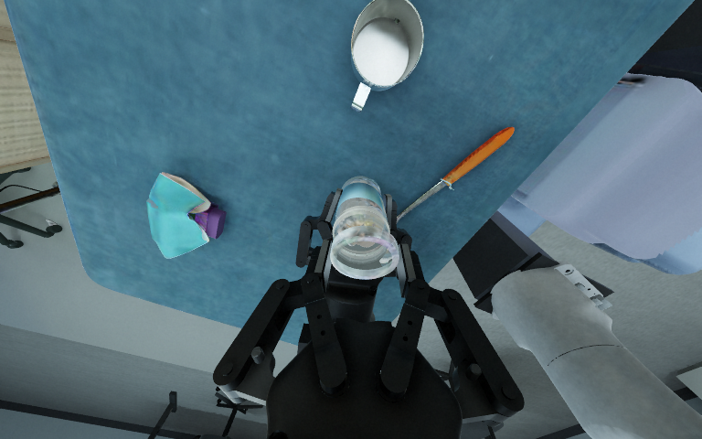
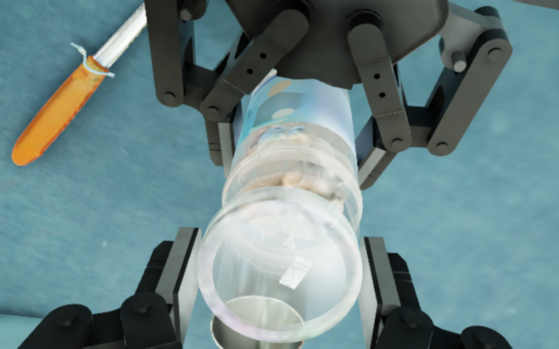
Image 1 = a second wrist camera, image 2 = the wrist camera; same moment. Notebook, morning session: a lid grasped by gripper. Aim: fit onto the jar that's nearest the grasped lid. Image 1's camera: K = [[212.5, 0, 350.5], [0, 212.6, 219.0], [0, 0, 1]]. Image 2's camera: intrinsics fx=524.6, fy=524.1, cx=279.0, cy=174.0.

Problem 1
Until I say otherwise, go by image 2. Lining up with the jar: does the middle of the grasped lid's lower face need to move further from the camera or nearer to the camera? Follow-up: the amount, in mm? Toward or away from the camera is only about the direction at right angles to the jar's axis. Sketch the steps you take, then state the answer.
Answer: Image 2: leading end at (279, 259), jar at (287, 228)
Image 1: leading end at (364, 249), jar at (361, 242)
Let g be the gap along the axis, d the offset away from image 2's camera, and s the offset to the right in image 2
s ≈ -2.0 mm
In image 2 it looks 10.9 mm out along the axis: 0.6 g + 0.8 d + 0.01 s = 10.9
In image 1 it looks 6.4 mm out along the axis: 0.6 g - 0.8 d - 0.05 s = 6.4
Solving: g = 14.4 mm, d = 2.9 mm
So: 2.9 mm nearer

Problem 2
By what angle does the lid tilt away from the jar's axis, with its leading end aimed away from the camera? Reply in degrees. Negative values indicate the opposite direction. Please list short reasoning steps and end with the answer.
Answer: If it were straight, the lid would be seen about 40° from end-on
It's seen about 30° from end-on
Its rear end leans 40 - 30 = 10° nearer to the camera, so its leading end points further from the camera
So: +10
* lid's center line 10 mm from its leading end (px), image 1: (364, 259)
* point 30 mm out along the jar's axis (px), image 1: (362, 265)
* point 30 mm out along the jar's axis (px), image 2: (283, 284)
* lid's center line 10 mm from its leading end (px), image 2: (278, 274)
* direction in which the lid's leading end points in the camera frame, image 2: [0.04, -0.36, 0.93]
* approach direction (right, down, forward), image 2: [0.06, -0.51, 0.86]
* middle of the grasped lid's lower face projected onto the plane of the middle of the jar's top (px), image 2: (282, 234)
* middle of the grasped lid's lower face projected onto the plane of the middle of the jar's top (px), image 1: (364, 239)
